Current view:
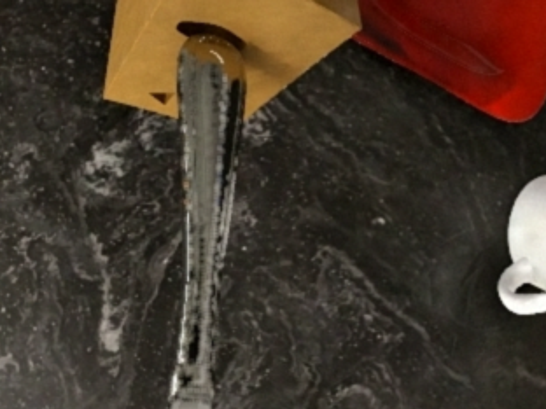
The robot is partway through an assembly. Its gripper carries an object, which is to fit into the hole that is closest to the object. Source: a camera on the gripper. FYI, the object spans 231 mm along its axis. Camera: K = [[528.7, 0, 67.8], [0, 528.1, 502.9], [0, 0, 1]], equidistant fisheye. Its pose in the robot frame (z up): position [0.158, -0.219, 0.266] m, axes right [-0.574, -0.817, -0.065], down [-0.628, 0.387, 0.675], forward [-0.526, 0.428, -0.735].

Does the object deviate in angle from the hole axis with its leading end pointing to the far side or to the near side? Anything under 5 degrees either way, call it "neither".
near side
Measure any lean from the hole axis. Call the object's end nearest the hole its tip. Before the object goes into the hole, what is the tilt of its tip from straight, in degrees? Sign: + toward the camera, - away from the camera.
+7.4°
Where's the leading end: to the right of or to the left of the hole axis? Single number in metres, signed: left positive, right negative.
0.000
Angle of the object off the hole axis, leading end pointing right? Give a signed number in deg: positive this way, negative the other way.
-1.3
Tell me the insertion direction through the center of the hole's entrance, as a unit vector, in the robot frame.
[0.63, -0.55, -0.55]
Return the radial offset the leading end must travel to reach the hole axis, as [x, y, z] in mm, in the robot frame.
[0.0, 0.2, -0.1]
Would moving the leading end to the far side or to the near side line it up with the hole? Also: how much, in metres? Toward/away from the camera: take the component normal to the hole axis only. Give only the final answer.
0.000 m
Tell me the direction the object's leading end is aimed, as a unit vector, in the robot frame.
[0.71, -0.55, -0.44]
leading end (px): (212, 37)
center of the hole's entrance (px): (211, 35)
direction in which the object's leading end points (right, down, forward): [0.07, -0.96, -0.29]
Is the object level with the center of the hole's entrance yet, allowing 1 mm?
yes
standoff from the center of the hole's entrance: 0.001 m
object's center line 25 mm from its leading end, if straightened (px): (210, 94)
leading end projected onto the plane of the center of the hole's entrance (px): (212, 35)
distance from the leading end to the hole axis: 0.000 m
